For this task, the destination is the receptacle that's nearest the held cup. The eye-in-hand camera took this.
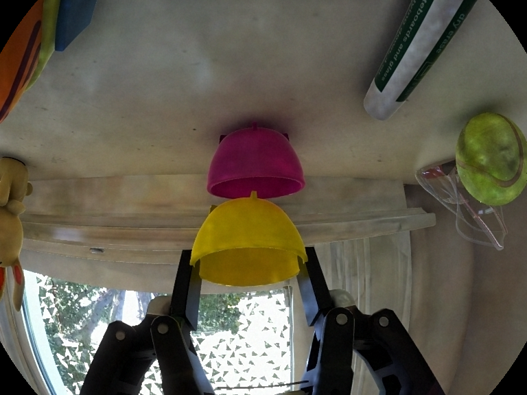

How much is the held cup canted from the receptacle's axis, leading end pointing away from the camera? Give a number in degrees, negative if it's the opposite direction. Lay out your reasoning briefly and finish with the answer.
If it were straight, the held cup would be seen about 83° from end-on
It's seen about 55° from end-on
Its rear end leans 83 - 55 = 28° closer to the camera, so its leading end points farther from the camera
So: +28

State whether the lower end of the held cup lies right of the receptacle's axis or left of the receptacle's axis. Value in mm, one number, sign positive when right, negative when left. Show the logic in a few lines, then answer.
Leading end at (246, 215), receptacle at (256, 190)
Gap along the axis ≈ 14.9 mm
Pushed straight in, it lands at (245, 190)
Its miss has a component of 10.2 px left
Scale that way ≈ 1.67 px/mm
Offset = 10.2 / 1.67 = 6.1 mm
So: -6.1

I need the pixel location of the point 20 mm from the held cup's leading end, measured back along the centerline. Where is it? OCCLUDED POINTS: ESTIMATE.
(248, 246)

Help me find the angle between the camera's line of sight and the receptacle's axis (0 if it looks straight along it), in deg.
76

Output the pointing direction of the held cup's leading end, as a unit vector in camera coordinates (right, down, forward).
[-0.08, -0.76, 0.64]

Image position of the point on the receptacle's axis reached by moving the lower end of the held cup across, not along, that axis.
(257, 215)
